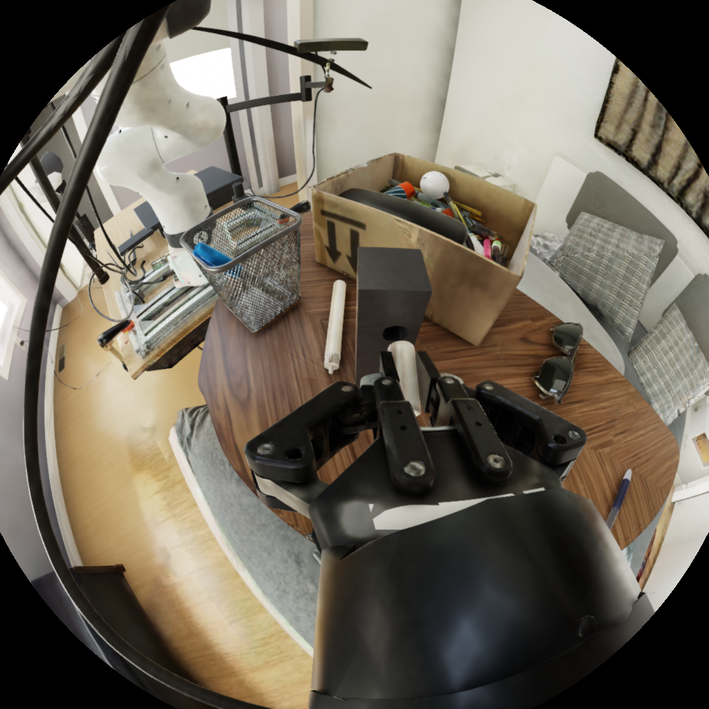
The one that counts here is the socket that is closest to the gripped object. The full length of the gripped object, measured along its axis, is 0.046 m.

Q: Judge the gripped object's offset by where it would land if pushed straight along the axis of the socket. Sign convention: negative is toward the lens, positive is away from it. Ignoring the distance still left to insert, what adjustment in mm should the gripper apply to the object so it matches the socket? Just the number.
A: 4
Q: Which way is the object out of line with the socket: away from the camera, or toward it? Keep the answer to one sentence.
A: It is out of line toward the camera.
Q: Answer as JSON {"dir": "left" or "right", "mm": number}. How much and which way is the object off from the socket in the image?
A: {"dir": "right", "mm": 2}
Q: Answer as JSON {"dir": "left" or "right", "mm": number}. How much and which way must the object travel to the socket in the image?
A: {"dir": "left", "mm": 2}
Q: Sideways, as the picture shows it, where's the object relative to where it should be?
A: Too far right
